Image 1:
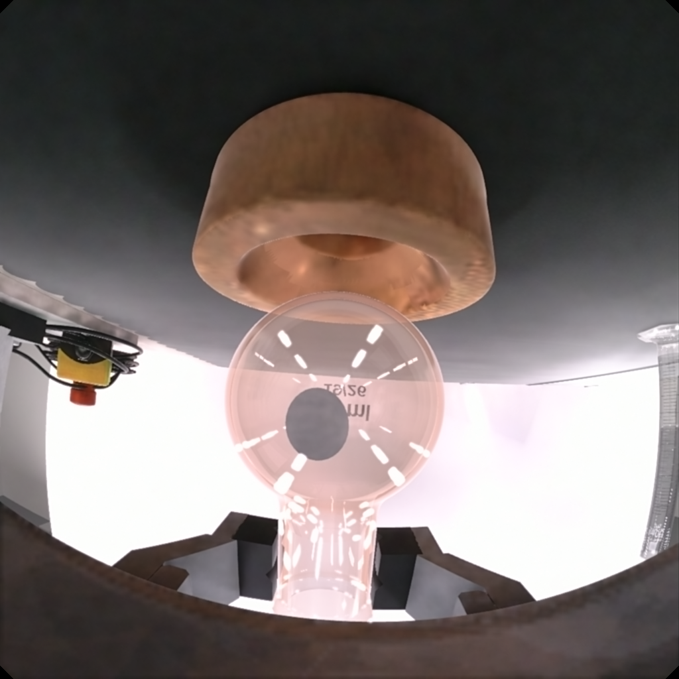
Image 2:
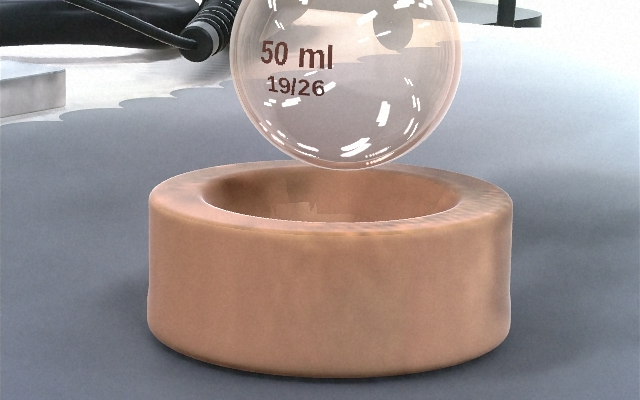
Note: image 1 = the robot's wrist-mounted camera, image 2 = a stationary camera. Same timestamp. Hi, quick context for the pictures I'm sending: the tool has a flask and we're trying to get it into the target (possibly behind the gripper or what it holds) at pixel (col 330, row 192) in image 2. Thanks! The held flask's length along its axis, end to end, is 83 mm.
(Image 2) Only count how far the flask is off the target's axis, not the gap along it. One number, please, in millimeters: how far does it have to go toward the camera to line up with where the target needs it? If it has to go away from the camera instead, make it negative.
+5.5 mm
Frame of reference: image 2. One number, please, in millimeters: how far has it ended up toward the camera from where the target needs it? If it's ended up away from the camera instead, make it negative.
-5.5 mm
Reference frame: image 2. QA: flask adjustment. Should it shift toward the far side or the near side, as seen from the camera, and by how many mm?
Near side, 5.5 mm
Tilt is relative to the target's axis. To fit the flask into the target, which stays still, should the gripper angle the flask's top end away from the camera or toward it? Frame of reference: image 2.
Angle the top end 1.8 degrees away from the camera.
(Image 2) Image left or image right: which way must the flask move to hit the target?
Image left
